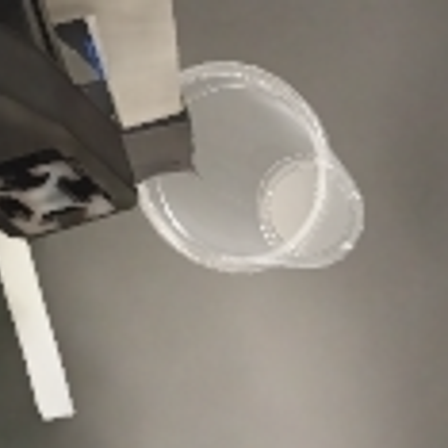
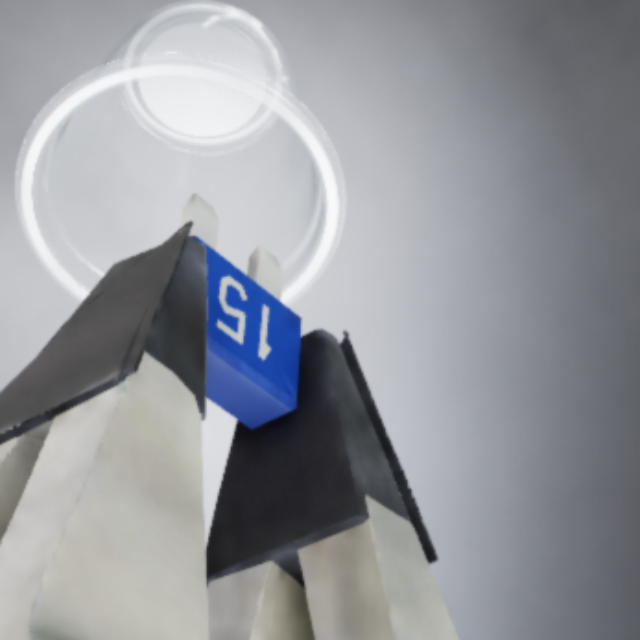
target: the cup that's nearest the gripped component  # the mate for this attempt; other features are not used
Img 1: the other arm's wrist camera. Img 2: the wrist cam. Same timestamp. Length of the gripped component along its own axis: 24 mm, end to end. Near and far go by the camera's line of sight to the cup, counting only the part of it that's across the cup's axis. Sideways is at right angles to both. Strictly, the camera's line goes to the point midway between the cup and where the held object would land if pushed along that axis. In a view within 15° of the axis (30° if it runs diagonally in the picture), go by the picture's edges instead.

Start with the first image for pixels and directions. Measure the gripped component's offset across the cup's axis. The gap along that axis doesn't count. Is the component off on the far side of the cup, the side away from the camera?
Yes

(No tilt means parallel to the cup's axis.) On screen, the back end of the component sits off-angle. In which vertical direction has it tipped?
Up
